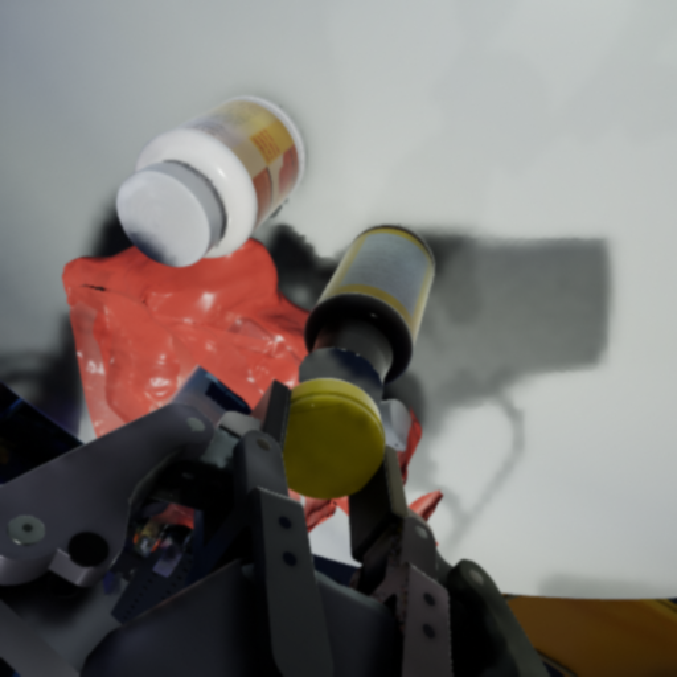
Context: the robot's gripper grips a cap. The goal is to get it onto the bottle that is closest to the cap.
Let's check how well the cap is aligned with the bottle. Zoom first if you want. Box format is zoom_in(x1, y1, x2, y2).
zoom_in(190, 290, 420, 520)
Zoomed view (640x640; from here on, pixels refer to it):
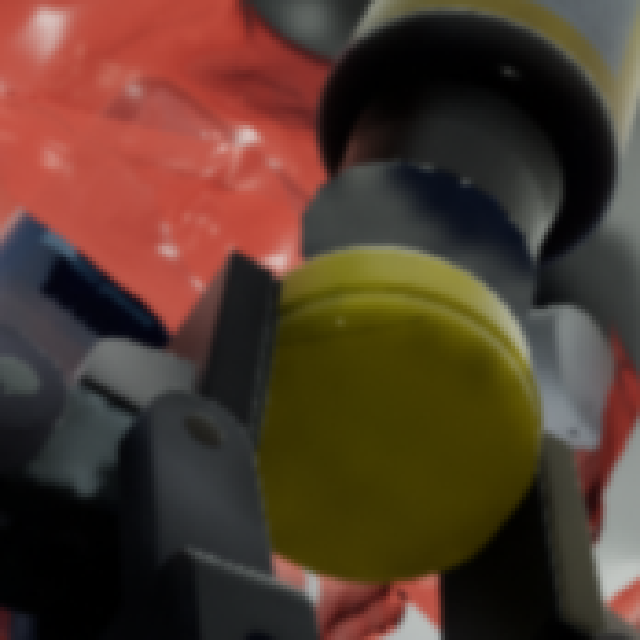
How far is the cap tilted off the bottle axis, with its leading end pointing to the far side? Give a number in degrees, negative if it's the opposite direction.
19
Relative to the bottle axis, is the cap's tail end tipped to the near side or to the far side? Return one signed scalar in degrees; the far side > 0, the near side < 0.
-19
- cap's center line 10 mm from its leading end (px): [375, 430]
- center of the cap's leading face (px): [377, 386]
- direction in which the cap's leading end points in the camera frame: [0.00, -0.37, 0.93]
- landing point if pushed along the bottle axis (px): [436, 244]
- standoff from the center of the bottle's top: 28.8 mm
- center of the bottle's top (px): [415, 263]
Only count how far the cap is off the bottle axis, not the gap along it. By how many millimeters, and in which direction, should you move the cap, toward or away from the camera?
4.9 mm away from the camera
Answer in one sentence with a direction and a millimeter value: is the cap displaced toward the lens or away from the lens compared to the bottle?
It is displaced 4.9 mm toward the lens.
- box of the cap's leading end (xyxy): [221, 247, 531, 514]
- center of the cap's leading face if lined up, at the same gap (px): [355, 404]
